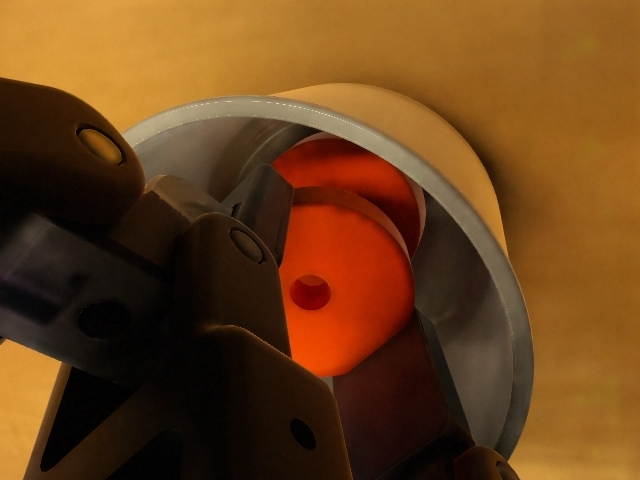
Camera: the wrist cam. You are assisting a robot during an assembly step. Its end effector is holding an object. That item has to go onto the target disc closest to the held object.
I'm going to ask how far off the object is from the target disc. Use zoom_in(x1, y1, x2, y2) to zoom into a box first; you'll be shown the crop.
zoom_in(140, 120, 500, 480)
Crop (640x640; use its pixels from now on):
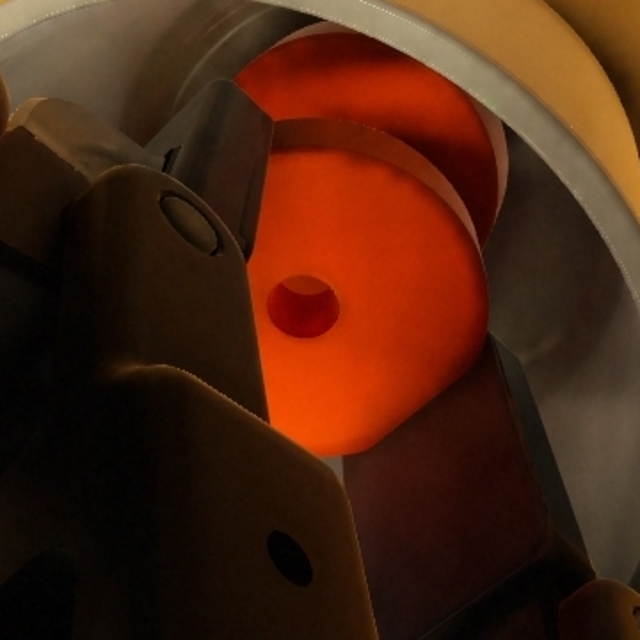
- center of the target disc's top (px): [343, 183]
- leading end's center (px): [315, 270]
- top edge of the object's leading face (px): [314, 113]
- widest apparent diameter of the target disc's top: 305 px
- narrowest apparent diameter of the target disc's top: 271 px
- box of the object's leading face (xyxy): [151, 114, 479, 409]
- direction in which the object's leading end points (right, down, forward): [0.02, -0.40, 0.91]
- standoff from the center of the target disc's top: 13.1 mm
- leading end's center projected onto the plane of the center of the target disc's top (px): [346, 226]
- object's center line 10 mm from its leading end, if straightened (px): [287, 311]
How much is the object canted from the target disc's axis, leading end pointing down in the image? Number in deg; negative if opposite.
-1.1
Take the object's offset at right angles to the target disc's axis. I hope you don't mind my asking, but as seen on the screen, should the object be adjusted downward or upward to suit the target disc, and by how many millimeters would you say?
Upward, 5.6 mm
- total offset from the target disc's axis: 5.6 mm
